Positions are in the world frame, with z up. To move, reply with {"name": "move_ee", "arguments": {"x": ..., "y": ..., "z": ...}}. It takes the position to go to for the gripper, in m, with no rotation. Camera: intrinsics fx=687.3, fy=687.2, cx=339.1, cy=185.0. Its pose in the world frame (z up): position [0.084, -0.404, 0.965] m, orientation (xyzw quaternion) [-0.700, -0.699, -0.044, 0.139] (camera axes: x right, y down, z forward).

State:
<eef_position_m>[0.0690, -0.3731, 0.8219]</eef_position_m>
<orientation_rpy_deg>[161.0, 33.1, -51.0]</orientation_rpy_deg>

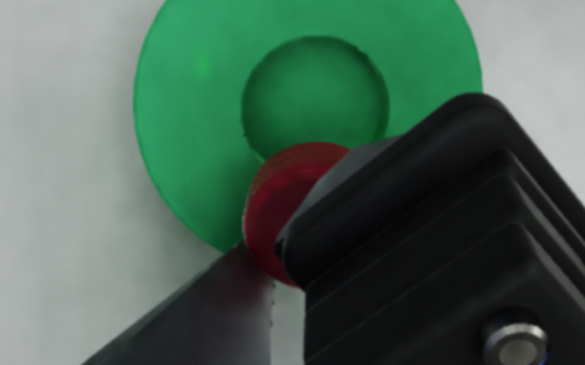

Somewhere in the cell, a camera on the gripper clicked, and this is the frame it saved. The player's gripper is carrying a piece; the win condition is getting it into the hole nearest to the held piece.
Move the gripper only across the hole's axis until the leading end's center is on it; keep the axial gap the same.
{"name": "move_ee", "arguments": {"x": 0.0515, "y": -0.3738, "z": 0.8301}}
